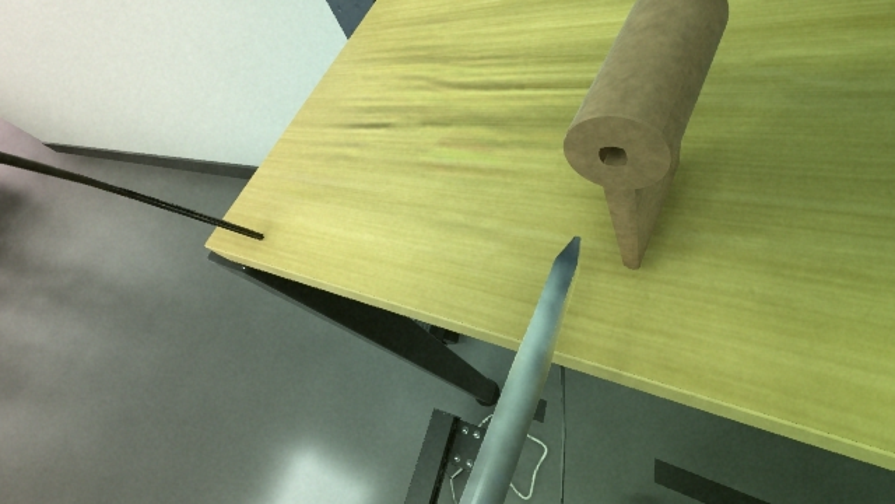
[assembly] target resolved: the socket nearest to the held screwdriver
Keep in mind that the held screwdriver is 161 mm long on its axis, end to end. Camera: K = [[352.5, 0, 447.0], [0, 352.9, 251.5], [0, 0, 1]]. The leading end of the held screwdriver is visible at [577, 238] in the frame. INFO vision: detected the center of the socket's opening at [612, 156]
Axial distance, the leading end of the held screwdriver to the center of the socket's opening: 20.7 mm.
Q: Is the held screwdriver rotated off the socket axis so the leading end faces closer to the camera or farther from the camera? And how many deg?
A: Farther, 3°
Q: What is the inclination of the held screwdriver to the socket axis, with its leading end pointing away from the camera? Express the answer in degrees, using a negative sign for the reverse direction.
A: 3
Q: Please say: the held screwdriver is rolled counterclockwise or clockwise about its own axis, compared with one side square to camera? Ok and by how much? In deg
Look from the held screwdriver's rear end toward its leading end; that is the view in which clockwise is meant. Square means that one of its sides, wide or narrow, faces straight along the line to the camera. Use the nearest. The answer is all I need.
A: Counterclockwise, 15°
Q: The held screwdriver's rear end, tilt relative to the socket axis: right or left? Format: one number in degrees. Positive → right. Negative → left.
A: 4
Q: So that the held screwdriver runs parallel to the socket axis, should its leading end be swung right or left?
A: Right
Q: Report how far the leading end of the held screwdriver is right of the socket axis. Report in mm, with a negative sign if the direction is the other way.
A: 0
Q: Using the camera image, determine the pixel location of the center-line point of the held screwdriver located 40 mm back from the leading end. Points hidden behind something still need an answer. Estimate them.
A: [497, 457]
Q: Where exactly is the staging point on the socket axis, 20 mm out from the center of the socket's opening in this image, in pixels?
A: [576, 235]
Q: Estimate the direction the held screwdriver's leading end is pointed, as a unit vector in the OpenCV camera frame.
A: [0.43, -0.83, 0.35]
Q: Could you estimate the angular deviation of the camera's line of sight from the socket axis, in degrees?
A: 50°
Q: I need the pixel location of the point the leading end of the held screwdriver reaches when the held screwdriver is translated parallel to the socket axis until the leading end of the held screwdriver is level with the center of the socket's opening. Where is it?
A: [615, 156]
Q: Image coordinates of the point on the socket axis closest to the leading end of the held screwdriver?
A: [575, 238]
